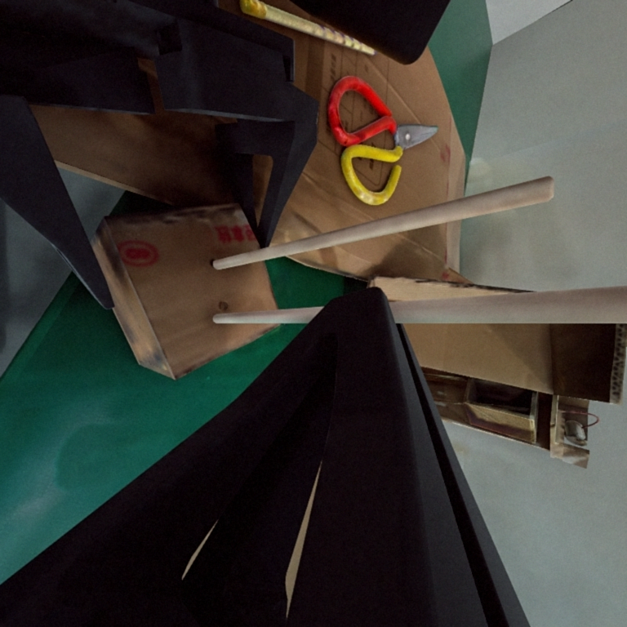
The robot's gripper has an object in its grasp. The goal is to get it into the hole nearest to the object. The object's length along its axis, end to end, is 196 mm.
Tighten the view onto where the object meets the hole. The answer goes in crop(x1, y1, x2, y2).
crop(170, 280, 270, 380)
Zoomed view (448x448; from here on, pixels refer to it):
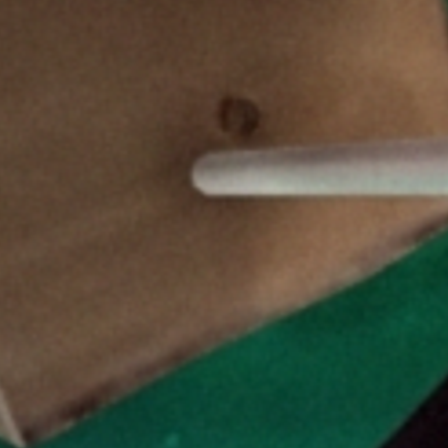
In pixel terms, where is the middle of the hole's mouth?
(243, 116)
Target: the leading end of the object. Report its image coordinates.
(210, 173)
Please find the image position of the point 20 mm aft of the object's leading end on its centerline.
(278, 171)
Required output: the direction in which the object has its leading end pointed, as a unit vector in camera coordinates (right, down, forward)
[-0.64, 0.03, 0.76]
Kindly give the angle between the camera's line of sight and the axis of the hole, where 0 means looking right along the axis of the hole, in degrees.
26
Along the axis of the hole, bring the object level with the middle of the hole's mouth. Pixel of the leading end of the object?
(198, 172)
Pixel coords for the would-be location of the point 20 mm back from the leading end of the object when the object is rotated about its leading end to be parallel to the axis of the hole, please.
(294, 179)
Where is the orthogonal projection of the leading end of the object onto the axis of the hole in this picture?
(255, 116)
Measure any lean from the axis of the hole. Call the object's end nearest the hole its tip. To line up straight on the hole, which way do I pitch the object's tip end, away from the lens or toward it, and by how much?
Toward the lens, 5°
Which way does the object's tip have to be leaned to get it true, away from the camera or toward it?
Toward
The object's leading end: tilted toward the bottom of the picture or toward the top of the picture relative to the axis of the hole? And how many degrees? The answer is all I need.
2° down
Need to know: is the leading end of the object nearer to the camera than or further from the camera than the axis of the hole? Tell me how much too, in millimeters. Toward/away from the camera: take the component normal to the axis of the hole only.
5.5 mm nearer
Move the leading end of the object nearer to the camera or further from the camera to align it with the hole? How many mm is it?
5.5 mm further
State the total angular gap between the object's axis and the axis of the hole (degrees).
6
